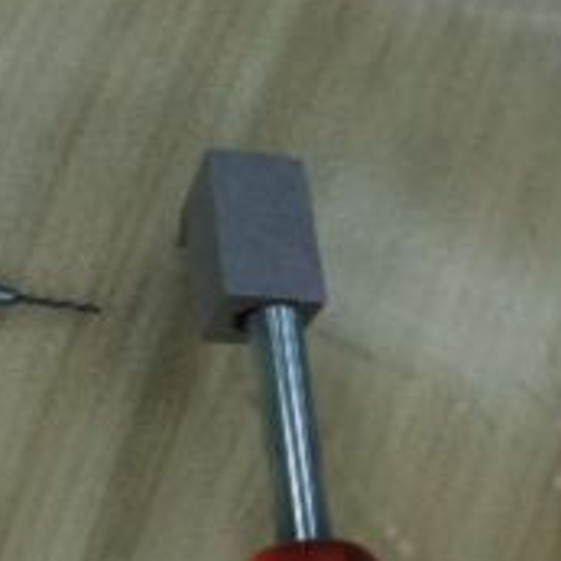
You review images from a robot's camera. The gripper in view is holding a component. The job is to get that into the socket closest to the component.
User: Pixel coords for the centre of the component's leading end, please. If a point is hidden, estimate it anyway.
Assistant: [273, 317]

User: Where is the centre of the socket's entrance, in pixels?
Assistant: [259, 320]

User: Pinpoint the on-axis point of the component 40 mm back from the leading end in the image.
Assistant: [298, 505]

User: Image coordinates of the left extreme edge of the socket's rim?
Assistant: [231, 323]

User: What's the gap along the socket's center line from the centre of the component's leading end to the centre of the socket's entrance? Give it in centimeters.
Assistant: 0.34 cm

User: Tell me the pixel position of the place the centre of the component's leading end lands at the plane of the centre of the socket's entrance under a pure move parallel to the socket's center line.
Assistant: [271, 302]

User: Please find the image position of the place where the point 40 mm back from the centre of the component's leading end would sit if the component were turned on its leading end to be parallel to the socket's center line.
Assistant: [296, 503]

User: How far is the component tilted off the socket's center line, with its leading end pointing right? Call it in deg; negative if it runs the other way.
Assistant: -1

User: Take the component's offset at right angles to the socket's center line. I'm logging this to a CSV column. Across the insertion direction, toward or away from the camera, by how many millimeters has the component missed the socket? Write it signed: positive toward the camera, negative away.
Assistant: 6.8

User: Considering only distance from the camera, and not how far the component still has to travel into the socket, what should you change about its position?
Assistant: Move it farther from the camera

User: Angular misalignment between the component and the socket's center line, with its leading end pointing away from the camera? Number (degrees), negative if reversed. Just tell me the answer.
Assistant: -2
